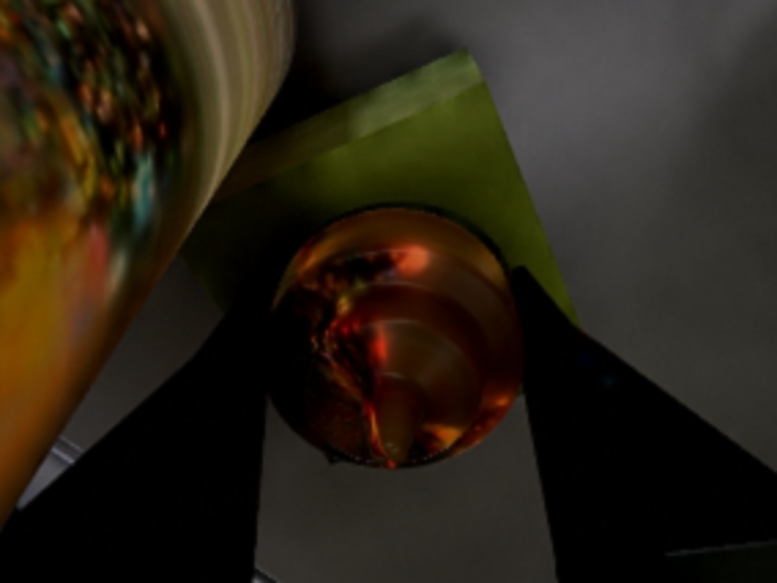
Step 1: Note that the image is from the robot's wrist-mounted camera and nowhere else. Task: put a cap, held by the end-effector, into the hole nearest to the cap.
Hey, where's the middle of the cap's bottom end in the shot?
(395, 318)
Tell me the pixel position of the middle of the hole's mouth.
(399, 308)
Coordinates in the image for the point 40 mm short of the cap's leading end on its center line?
(393, 425)
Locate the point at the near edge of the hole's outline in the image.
(398, 201)
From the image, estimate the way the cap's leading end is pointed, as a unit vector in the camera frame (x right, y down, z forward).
[-0.05, -0.38, 0.92]
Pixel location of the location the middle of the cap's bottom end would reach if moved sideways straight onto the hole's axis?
(400, 319)
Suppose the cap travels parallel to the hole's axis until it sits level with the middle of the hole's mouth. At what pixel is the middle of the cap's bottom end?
(395, 308)
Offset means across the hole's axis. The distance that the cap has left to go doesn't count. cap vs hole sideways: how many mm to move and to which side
1 mm, right
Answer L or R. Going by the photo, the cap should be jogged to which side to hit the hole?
R
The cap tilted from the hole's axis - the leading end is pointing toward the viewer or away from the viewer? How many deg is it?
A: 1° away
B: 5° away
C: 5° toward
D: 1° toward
B
